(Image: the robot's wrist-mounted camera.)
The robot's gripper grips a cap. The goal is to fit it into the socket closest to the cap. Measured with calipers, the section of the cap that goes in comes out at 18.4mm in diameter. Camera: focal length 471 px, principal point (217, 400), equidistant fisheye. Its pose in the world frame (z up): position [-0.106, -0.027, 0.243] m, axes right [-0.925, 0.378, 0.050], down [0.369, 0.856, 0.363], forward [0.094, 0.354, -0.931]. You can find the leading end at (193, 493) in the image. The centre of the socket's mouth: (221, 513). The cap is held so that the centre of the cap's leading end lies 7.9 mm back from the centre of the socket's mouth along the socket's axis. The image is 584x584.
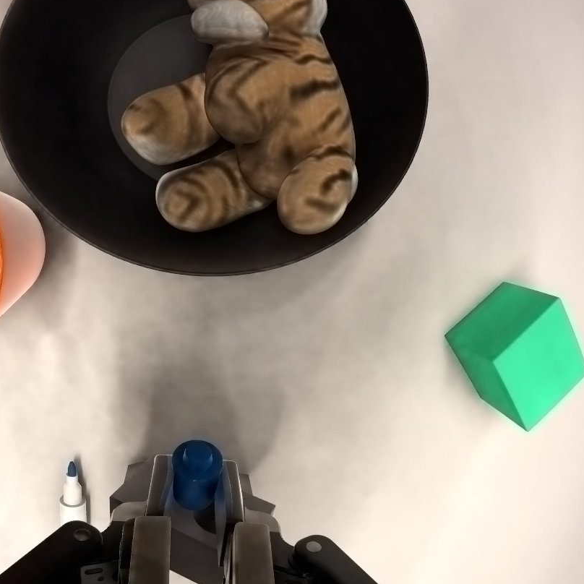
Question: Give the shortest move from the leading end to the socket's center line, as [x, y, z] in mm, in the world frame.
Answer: [-10.4, 6.5, 2.6]
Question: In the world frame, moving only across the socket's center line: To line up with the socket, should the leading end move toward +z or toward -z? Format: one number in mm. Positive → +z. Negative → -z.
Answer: +3
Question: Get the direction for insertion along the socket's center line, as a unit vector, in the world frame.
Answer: [0.48, 0.85, -0.21]
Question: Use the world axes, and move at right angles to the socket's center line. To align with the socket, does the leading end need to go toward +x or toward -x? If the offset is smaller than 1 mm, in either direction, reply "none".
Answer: -x
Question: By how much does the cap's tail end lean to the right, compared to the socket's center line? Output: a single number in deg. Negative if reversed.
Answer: 0
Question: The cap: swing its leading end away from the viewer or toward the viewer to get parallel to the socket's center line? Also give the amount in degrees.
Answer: toward, 14°
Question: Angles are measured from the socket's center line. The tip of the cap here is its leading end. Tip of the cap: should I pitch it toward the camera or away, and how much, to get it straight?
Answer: Toward, 14°
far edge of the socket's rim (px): (223, 494)
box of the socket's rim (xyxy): [192, 493, 248, 535]
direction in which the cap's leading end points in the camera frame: [-0.10, 0.68, 0.73]
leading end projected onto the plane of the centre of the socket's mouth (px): (191, 506)
